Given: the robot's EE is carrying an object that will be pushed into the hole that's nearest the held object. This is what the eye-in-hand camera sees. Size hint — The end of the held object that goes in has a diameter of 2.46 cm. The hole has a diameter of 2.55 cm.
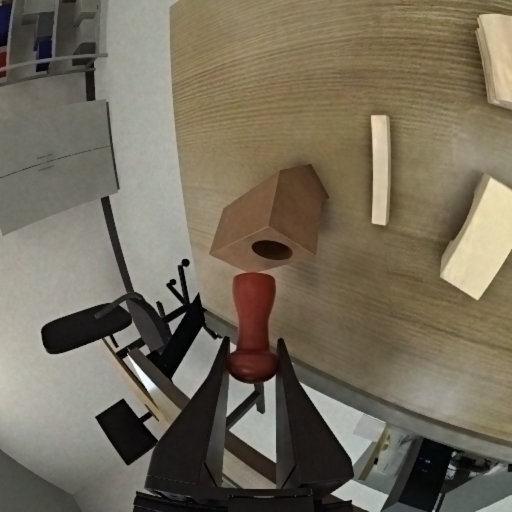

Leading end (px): x=254, y=279
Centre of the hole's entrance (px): x=272, y=250
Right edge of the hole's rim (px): x=292, y=255
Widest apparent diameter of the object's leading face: 43 px
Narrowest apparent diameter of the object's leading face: 14 px
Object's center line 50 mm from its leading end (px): x=252, y=369
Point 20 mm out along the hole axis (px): x=265, y=281
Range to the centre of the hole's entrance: 15.7 cm
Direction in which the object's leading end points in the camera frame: [0.01, -0.92, 0.40]
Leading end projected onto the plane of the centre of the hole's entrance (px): x=261, y=245
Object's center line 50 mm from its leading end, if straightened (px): x=234, y=367

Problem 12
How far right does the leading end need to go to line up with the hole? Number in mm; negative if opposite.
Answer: 6.9

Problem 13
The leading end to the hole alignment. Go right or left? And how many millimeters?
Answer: Right, 6.9 mm

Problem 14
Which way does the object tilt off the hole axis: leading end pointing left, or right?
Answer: Left

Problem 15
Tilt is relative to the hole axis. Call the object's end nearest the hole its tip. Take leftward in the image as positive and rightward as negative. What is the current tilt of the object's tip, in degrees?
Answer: 11°
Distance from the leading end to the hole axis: 7.7 mm
